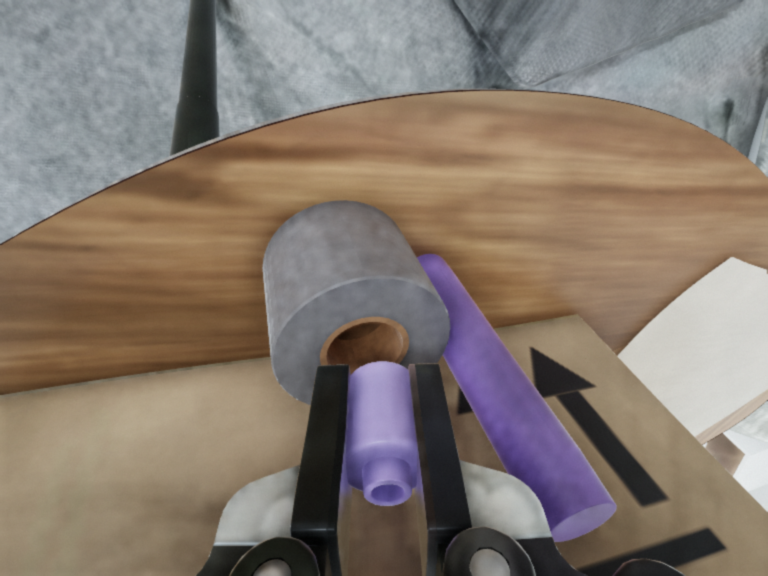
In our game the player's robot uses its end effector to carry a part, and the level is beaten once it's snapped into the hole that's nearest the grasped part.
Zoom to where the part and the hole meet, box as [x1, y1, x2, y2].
[230, 190, 600, 560]
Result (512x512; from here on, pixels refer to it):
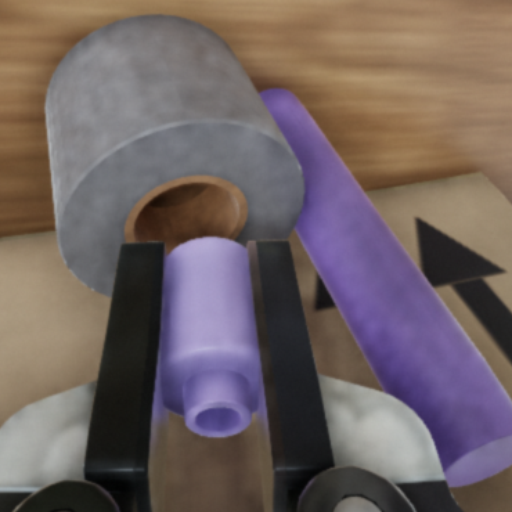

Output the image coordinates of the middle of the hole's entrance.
(187, 223)

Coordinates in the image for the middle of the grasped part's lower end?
(209, 269)

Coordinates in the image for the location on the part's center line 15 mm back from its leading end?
(212, 348)

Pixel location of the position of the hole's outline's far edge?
(198, 256)

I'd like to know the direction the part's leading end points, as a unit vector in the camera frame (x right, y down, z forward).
[-0.03, -0.58, 0.81]

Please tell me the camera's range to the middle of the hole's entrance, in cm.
11.5 cm

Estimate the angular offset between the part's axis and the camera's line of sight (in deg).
48°

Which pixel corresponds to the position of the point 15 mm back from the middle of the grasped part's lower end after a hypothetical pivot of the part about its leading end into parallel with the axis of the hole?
(236, 347)

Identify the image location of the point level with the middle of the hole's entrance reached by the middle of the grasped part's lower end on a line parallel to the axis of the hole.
(187, 202)

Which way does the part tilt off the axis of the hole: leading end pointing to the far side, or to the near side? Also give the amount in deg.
far side, 5°

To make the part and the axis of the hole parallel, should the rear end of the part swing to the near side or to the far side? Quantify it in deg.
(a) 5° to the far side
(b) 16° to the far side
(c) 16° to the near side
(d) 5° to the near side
a

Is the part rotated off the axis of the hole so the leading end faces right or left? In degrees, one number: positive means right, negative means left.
13

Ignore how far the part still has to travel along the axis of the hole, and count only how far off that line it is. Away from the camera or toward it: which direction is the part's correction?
Away from the camera.

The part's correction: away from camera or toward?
Away from the camera.
